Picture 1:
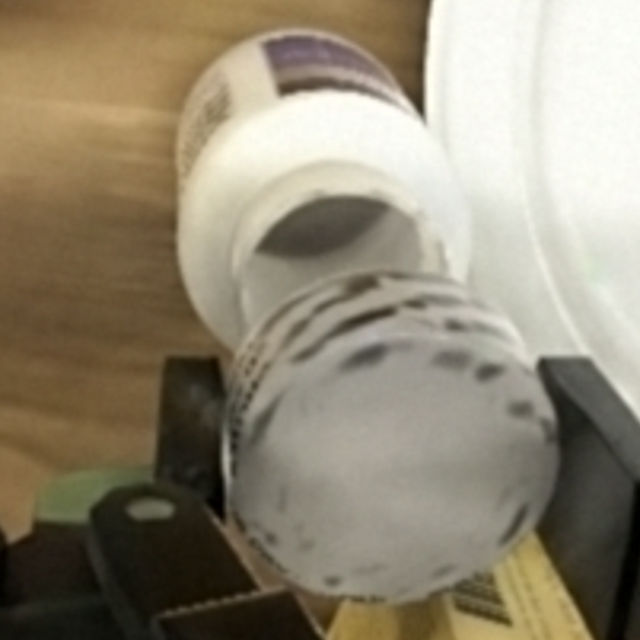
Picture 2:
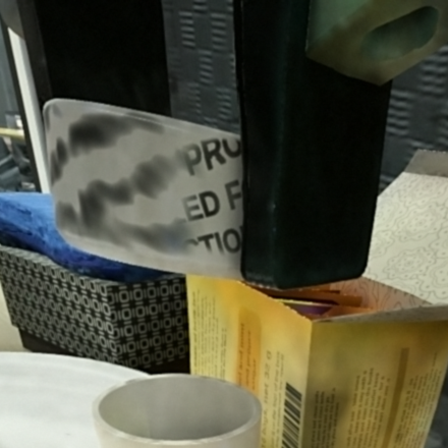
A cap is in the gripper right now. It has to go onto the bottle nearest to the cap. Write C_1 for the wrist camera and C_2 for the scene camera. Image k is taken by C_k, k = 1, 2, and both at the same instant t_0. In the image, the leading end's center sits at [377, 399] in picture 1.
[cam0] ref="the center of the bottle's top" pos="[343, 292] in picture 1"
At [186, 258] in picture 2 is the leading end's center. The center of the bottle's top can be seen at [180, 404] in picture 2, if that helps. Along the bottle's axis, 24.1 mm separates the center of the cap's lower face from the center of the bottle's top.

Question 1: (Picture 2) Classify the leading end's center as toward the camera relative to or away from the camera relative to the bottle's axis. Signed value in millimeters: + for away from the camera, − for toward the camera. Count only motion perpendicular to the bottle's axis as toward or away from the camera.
4.5

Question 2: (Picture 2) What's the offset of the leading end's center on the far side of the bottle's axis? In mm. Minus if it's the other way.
4.5

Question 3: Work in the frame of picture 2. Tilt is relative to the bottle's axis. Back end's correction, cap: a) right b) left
b

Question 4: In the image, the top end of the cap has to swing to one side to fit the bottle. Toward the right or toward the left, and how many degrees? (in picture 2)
Toward the left, 5°

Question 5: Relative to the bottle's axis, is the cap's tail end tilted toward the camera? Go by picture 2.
no

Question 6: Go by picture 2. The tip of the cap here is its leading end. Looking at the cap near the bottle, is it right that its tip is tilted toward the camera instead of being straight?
Yes

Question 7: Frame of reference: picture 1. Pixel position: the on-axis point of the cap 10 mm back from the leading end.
[388, 443]

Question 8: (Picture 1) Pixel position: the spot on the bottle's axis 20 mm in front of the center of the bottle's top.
[361, 348]

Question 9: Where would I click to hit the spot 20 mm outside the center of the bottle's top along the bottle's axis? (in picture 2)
[170, 290]

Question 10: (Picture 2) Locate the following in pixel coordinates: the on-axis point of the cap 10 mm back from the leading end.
[187, 187]

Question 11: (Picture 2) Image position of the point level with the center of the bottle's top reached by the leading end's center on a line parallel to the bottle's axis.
[195, 394]

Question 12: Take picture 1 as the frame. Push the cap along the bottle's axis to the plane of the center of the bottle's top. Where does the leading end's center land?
[354, 326]
